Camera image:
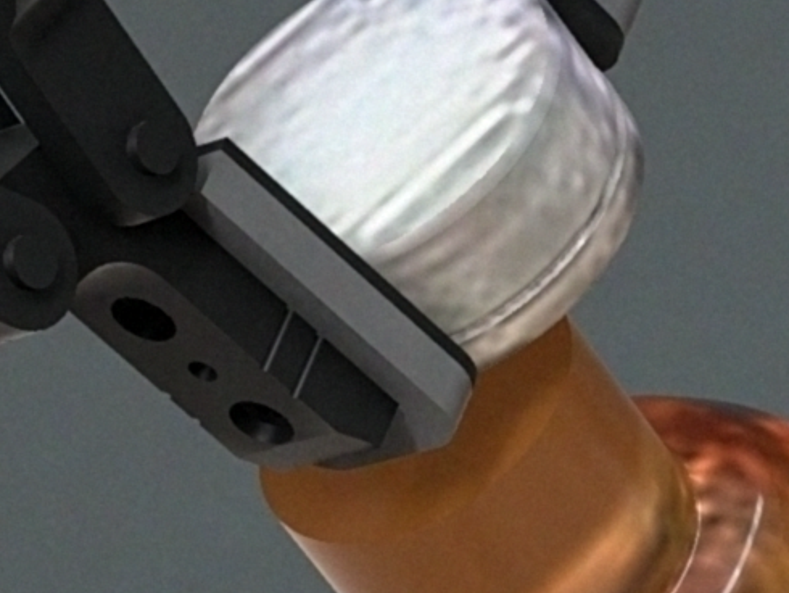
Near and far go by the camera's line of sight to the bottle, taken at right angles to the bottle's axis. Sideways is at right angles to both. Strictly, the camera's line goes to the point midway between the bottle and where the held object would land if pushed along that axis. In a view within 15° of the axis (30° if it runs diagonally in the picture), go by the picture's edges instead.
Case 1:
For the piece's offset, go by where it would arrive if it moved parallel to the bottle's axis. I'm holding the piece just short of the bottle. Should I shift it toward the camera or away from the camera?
I should shift it toward the camera.
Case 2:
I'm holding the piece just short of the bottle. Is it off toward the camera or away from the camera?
It's off away from the camera.
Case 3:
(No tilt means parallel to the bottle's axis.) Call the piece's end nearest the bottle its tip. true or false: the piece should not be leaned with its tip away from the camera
true
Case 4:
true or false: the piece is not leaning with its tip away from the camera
false
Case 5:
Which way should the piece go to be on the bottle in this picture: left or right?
left
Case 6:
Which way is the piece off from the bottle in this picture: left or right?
right
